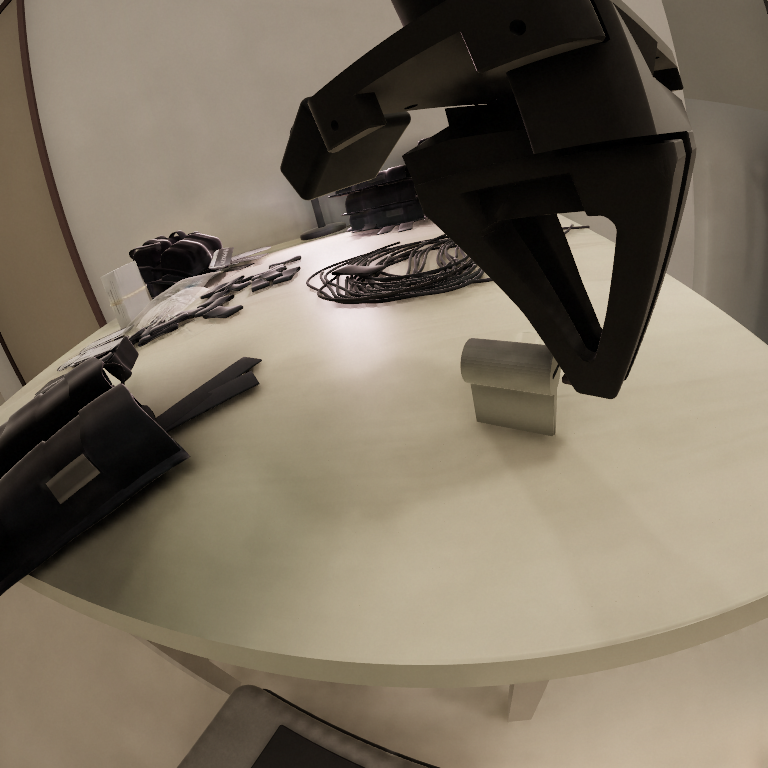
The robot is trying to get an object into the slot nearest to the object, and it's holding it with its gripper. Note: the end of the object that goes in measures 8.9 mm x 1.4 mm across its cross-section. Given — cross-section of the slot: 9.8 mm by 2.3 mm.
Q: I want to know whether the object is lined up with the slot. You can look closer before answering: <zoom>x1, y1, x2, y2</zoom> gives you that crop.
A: <zoom>510, 340, 610, 440</zoom>
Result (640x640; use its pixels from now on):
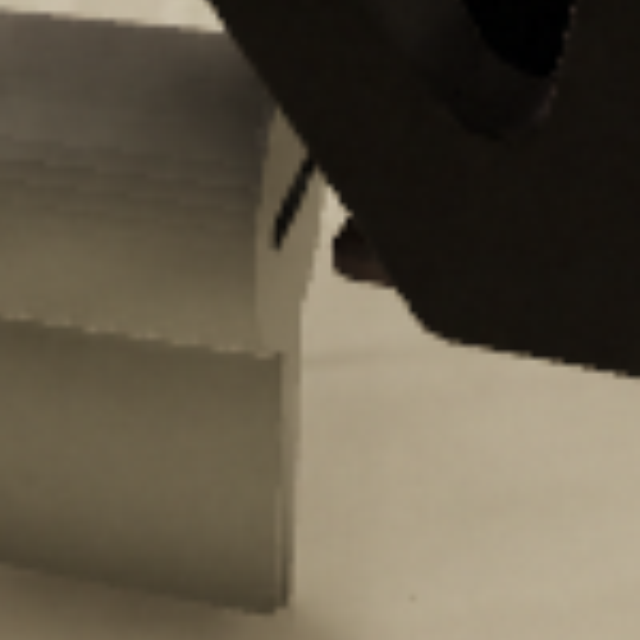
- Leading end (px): (350, 222)
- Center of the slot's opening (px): (294, 198)
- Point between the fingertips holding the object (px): (590, 295)
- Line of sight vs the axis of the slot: 77.9°
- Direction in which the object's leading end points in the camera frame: [-0.63, -0.16, 0.76]
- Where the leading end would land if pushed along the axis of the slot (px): (286, 213)
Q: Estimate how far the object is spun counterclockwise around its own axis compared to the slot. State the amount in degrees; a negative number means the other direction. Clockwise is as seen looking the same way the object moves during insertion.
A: 1.1
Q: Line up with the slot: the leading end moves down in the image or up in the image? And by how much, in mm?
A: Up, 0.8 mm
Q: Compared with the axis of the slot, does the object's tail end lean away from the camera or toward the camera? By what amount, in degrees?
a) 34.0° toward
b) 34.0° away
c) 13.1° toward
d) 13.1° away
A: c
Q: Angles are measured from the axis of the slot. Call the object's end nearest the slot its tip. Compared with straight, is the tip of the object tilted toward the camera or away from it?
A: The tip is tilted 13.1° away from the camera.
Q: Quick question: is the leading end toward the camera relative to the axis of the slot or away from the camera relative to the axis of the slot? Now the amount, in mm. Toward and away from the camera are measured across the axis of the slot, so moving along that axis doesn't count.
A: Toward, 1.5 mm
